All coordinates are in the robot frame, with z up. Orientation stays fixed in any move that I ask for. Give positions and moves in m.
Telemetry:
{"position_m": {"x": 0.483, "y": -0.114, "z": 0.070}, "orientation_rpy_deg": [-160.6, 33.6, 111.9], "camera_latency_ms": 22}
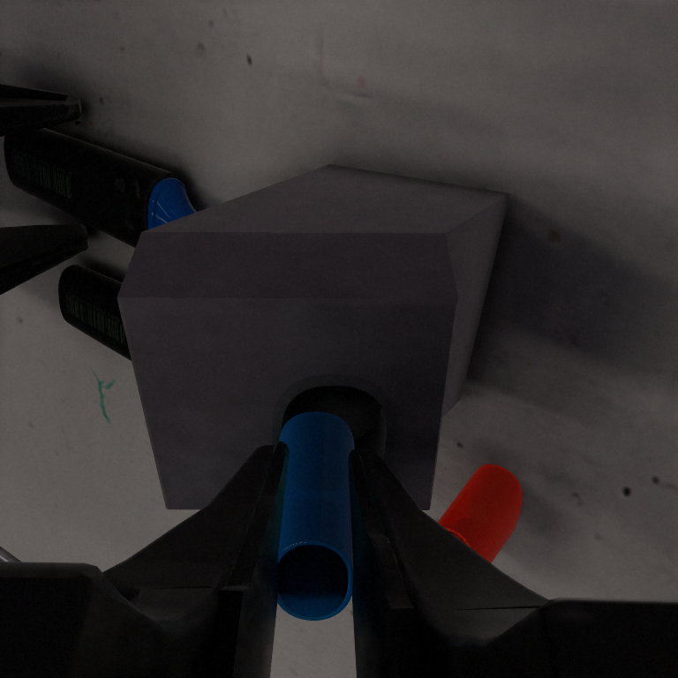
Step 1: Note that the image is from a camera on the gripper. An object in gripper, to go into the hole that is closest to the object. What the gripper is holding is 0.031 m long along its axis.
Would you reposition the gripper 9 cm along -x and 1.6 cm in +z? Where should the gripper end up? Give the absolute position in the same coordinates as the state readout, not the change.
{"x": 0.393, "y": -0.114, "z": 0.086}
